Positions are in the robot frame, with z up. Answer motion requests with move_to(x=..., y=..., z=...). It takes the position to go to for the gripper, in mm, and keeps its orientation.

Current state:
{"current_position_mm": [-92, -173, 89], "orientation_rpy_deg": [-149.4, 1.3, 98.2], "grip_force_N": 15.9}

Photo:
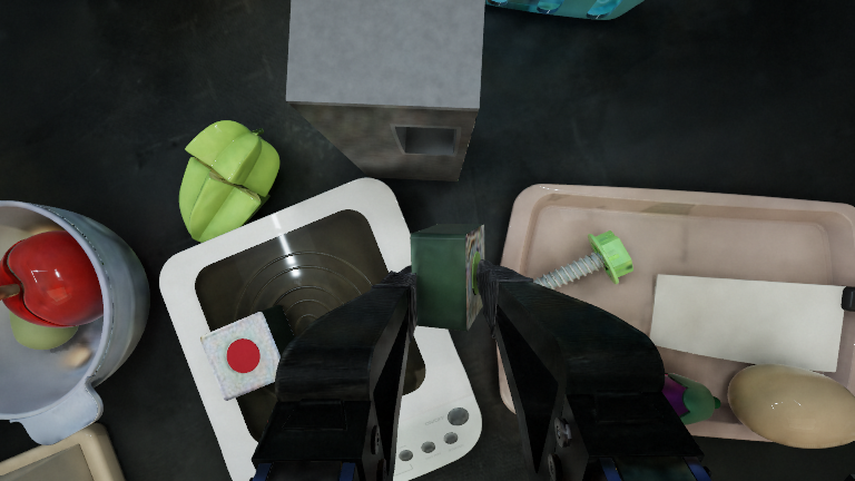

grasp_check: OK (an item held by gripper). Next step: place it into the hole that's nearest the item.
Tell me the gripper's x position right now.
-92 mm
